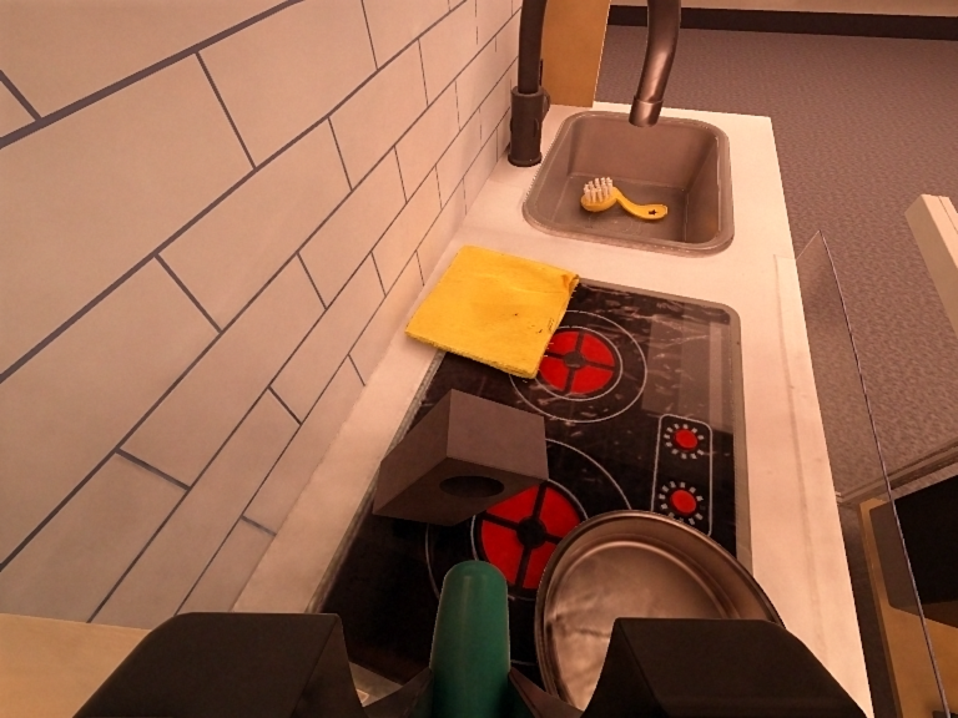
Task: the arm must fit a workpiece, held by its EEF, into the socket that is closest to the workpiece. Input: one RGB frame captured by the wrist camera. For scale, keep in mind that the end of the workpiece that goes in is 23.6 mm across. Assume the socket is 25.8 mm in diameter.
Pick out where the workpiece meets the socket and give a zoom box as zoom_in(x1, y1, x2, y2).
zoom_in(320, 358, 680, 718)
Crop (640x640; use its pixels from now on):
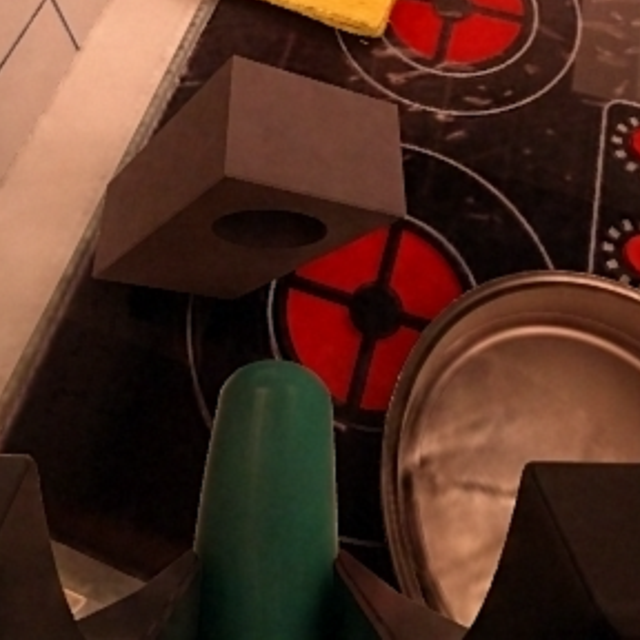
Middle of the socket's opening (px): x=269, y=230
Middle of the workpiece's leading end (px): x=276, y=363
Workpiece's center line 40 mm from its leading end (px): x=268, y=619
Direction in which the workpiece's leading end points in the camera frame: [0.03, -0.75, 0.66]
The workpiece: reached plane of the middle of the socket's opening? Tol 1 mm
No
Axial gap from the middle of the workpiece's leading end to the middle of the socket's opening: 25.8 mm
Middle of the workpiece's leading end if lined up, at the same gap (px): x=265, y=358
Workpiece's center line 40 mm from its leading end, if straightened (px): x=270, y=618
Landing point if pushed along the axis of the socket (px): x=279, y=238
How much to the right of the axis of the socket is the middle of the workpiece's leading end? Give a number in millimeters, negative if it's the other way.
2.2
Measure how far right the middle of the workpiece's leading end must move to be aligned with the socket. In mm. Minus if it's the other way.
-2.2
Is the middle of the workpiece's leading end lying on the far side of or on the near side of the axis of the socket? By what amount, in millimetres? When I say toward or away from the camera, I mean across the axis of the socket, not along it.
Far side, 5.2 mm
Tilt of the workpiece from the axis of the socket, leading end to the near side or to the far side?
Far side
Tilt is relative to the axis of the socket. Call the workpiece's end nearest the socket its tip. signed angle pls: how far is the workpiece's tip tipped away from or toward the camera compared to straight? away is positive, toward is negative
+5°
